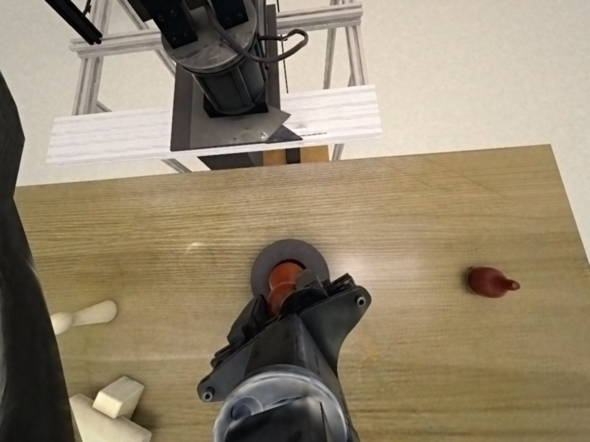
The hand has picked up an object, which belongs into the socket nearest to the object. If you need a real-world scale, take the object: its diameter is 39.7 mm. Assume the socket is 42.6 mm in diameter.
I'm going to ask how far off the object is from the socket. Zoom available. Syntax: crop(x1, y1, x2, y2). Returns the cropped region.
crop(240, 220, 340, 320)
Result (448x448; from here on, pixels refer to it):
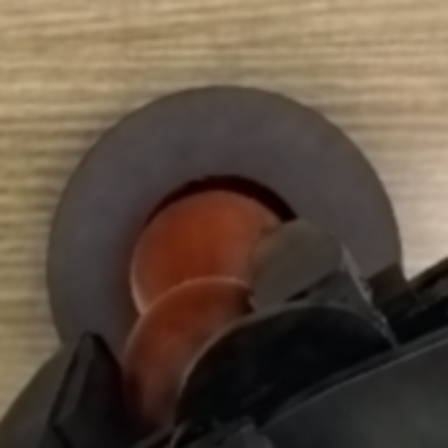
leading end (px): (216, 273)
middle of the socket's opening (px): (222, 263)
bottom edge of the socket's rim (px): (221, 355)
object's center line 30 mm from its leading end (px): (215, 318)
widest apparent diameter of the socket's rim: 181 px
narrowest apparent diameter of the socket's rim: 174 px
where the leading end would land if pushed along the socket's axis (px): (218, 271)
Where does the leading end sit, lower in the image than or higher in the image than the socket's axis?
lower
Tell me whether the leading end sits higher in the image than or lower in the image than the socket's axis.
lower
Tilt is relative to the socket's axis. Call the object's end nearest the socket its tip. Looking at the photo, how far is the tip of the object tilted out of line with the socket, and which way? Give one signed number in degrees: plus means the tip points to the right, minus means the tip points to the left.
-6°
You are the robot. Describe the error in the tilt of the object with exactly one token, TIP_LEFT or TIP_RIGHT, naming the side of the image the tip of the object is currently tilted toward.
TIP_LEFT
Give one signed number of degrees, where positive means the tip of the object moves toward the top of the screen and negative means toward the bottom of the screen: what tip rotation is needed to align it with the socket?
-12
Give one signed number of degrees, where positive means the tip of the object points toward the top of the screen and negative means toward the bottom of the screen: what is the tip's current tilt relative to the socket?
12
